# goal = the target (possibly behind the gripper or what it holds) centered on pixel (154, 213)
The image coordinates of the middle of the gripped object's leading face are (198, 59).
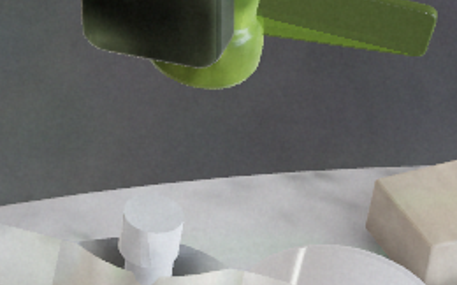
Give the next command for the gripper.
Tilt the gripped object's rear end 4° to the left and 3° away from the viewer, pivoting on its leading end. Move the gripped object 3 mm to the left and 3 mm away from the viewer. Then slide it straight on.

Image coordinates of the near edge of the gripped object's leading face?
(192, 94)

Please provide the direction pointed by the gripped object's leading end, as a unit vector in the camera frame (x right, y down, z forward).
[-0.16, 0.74, 0.66]

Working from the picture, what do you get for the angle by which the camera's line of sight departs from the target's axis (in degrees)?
50°

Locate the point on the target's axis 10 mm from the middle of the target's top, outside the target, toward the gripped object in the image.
(161, 165)

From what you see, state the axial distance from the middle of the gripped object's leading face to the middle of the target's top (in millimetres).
34 mm

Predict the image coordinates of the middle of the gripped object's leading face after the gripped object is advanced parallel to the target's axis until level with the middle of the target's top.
(170, 226)

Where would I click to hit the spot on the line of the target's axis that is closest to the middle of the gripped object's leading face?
(180, 46)
